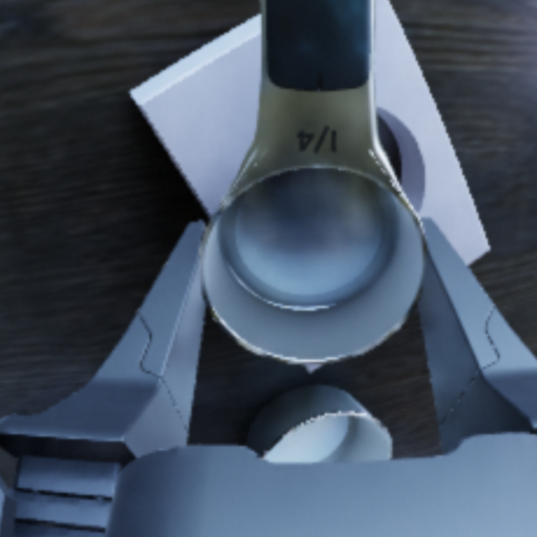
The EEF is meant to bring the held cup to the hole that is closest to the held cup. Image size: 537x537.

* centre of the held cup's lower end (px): (308, 230)
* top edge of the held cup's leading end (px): (312, 142)
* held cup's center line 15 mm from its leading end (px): (311, 254)
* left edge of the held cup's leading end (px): (216, 226)
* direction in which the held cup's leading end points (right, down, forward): [0.04, -0.45, 0.89]
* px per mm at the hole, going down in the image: 3.0
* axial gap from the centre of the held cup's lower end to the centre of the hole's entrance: 14 mm
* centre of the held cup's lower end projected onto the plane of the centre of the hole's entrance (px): (293, 216)
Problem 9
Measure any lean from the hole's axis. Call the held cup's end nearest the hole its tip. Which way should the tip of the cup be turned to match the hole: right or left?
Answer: Left
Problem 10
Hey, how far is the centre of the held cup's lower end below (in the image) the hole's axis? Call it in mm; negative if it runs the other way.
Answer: 7
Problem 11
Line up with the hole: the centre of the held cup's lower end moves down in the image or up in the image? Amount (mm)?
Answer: 7 mm up
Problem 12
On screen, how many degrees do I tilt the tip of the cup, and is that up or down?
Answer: 6°, down
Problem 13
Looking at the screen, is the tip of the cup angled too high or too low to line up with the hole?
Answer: Too high
